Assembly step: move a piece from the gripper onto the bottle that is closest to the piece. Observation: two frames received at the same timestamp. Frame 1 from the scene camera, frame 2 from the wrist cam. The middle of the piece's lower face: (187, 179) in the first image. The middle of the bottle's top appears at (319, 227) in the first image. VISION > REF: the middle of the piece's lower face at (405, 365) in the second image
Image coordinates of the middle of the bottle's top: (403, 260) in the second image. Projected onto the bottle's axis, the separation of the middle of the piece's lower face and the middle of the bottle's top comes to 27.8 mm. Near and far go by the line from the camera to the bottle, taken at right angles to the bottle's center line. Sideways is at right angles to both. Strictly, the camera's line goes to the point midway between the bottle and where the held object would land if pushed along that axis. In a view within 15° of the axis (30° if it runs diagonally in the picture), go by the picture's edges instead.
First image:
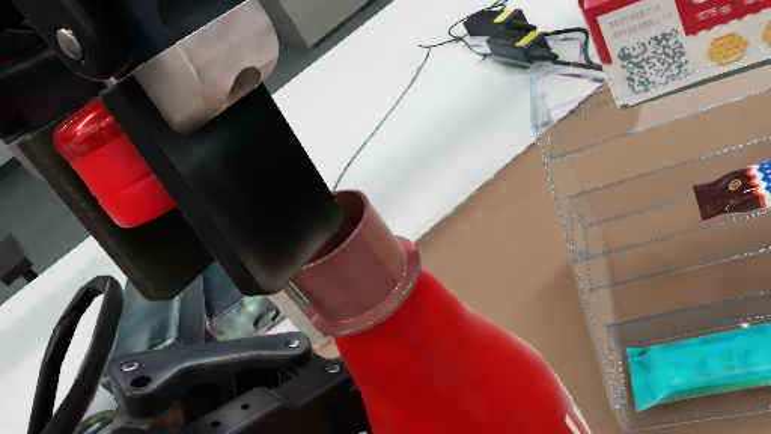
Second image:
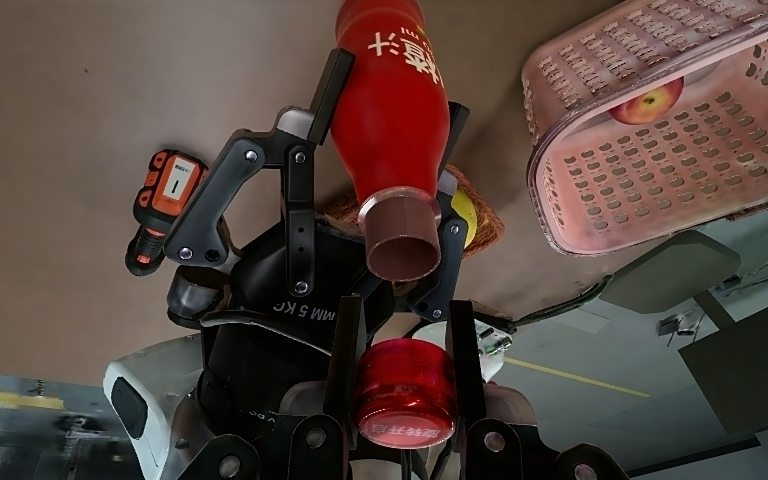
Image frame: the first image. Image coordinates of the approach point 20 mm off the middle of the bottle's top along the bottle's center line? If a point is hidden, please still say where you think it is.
(264, 155)
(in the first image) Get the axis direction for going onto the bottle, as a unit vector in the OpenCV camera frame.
[0.49, 0.70, 0.52]
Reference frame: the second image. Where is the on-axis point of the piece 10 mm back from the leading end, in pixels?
(405, 397)
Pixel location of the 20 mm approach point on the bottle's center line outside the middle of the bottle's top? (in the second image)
(409, 316)
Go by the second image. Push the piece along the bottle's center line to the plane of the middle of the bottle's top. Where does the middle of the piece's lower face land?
(398, 287)
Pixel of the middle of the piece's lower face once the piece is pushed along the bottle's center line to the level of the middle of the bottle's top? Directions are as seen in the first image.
(277, 281)
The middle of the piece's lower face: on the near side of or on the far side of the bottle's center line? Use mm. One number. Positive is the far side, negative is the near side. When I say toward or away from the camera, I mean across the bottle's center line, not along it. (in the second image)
14.8
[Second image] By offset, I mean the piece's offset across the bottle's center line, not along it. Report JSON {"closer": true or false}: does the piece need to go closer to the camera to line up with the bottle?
{"closer": true}
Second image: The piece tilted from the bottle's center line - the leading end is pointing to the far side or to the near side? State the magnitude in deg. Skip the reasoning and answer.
8.2 degrees to the far side
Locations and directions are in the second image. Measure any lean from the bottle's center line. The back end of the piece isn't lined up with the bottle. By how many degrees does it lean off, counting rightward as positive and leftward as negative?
-4.6°
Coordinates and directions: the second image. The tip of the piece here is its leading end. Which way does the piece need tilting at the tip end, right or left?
Left
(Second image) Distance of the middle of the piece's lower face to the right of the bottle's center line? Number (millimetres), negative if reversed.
-2.6
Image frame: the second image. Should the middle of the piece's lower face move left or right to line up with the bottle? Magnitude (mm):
2.6 mm right
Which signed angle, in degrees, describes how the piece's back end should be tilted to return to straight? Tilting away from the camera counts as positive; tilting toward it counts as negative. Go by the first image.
-8.5°
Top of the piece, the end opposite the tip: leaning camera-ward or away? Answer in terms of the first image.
Away
